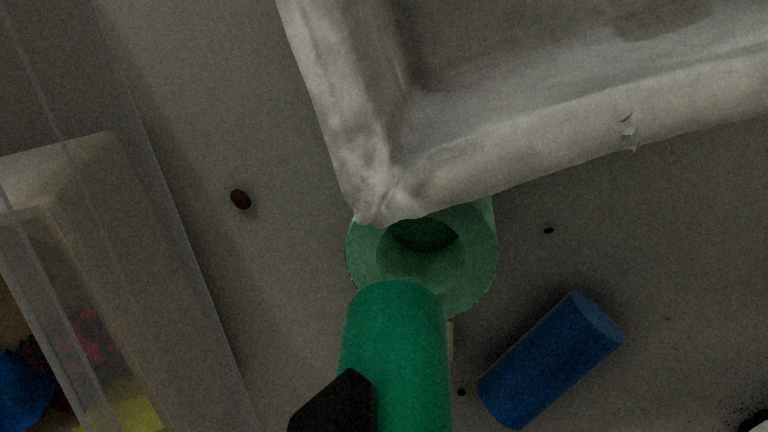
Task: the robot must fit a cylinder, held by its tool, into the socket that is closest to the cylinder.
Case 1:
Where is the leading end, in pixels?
(395, 319)
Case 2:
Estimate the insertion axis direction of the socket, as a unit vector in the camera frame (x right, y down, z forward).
[0.11, -0.40, 0.91]
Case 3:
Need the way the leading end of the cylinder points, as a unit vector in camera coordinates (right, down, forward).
[0.04, -0.51, 0.86]
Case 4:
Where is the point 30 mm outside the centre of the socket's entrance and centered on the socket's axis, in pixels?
(414, 305)
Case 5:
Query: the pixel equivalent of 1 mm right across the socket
3.0
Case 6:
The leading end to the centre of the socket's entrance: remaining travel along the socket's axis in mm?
34 mm
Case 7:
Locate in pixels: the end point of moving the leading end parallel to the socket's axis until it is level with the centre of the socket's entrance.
(404, 262)
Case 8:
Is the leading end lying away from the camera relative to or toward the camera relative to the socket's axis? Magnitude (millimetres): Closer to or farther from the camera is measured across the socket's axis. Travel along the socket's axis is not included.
away, 3 mm
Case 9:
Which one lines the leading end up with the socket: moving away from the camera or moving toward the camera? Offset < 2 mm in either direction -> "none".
toward
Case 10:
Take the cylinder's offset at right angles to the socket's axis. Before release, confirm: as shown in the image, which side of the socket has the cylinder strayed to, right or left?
Left
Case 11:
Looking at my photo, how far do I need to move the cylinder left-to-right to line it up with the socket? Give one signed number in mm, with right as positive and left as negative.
+5 mm
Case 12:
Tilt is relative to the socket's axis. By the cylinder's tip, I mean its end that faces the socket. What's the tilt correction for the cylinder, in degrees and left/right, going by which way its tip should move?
5° right
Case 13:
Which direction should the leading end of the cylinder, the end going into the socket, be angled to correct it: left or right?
right
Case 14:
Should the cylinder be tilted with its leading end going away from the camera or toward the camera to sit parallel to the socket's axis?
away
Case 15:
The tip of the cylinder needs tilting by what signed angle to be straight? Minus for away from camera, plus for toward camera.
-7°
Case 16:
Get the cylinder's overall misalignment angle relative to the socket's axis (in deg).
8 deg
